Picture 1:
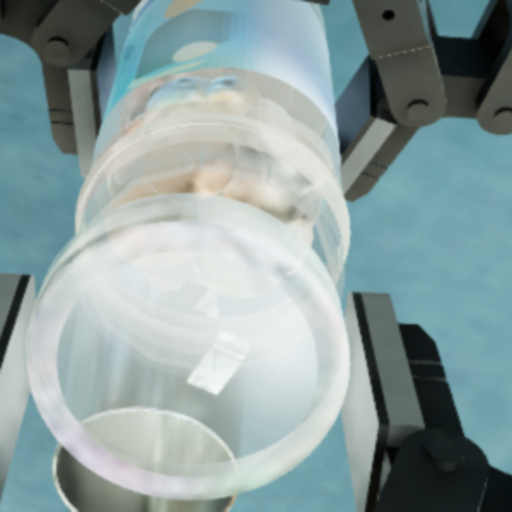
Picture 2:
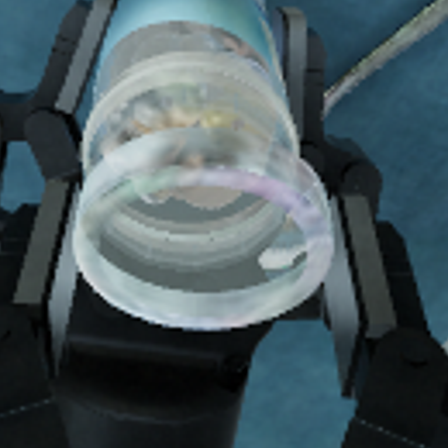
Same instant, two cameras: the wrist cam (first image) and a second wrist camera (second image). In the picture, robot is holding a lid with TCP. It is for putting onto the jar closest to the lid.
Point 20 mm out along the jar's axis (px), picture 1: [199, 345]
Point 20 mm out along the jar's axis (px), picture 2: [193, 244]
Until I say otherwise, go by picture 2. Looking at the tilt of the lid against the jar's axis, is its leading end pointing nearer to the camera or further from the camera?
Nearer
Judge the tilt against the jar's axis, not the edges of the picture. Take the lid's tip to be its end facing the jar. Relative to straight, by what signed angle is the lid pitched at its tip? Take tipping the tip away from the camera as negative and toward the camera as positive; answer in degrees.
+10.0°
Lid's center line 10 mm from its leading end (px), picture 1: [186, 365]
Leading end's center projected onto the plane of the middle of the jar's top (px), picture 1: [192, 287]
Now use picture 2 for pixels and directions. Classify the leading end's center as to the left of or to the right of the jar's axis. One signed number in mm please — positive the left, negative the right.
-2.2
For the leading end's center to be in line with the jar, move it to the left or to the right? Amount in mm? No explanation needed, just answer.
Left, 2.2 mm
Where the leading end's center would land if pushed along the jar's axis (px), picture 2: [201, 179]
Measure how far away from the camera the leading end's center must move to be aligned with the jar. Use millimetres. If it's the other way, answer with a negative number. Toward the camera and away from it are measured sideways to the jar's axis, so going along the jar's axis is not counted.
2.8
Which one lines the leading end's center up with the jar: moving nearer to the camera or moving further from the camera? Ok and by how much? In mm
Further, 2.8 mm
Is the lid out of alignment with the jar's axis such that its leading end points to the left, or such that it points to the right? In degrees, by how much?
Right, 1.2°
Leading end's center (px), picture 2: [202, 217]
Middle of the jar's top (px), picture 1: [204, 276]
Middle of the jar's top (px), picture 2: [192, 189]
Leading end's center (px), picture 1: [188, 336]
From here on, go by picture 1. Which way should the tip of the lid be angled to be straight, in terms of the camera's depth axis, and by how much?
Toward the camera, 10.1°
